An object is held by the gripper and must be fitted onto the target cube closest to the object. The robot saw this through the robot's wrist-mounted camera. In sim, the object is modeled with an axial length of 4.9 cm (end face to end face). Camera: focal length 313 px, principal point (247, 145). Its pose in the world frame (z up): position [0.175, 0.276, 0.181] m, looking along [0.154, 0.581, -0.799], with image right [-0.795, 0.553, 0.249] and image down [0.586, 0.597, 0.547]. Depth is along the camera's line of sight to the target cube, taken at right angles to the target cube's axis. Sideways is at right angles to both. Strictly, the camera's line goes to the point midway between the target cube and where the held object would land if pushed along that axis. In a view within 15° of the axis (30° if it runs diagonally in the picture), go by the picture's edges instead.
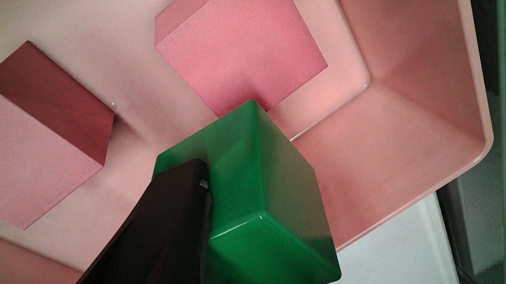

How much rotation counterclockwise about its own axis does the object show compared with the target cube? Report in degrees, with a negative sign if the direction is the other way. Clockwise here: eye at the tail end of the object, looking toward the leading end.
2
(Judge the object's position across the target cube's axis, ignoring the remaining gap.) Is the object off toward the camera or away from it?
away
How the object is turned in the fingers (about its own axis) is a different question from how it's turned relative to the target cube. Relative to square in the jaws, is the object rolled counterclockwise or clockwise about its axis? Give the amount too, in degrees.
counterclockwise, 1°
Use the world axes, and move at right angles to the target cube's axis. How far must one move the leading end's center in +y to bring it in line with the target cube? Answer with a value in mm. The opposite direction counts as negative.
-19.3
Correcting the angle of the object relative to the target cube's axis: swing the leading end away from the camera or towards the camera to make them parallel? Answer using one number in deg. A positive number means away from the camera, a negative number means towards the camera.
4
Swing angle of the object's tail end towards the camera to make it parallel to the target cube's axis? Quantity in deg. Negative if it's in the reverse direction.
4
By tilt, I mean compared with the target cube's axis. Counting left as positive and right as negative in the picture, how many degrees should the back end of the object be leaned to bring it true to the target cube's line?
-15°
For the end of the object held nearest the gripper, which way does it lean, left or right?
left
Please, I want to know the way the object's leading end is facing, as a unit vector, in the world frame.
[-0.26, -0.02, -0.96]
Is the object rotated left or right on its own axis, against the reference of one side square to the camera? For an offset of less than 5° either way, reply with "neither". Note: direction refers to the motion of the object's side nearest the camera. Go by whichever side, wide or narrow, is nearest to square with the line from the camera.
left
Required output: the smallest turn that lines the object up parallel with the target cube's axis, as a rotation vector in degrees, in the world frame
[1, -15, 0]
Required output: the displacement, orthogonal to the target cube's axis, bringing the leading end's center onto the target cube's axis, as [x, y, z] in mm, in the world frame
[-29.3, -19.3, 0.0]
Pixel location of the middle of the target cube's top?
(248, 58)
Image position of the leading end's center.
(238, 161)
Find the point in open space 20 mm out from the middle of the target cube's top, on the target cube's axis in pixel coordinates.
(260, 74)
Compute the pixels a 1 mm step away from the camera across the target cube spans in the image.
2.1
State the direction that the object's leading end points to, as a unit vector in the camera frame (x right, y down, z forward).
[-0.04, -0.70, 0.72]
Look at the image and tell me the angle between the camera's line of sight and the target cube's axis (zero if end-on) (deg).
24°
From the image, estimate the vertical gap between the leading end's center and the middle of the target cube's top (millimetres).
33.1 mm
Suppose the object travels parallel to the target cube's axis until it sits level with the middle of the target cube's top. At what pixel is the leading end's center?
(223, 123)
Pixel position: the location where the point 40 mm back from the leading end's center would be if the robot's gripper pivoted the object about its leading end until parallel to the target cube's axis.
(266, 234)
